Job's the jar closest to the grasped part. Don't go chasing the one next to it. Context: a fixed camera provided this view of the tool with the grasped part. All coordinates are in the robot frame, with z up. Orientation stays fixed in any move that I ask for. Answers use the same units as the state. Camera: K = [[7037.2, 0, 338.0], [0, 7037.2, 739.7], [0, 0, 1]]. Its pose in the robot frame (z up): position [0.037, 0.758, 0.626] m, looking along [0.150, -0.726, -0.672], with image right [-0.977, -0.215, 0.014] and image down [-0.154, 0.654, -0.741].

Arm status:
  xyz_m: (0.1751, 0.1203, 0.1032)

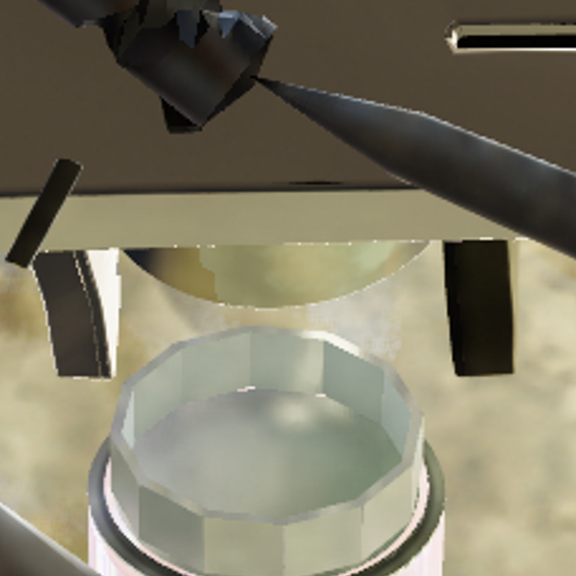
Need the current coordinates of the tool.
(0.1751, 0.1203, 0.1032)
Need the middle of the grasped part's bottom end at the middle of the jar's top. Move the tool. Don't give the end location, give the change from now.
(0.0009, 0.0023, -0.0366)
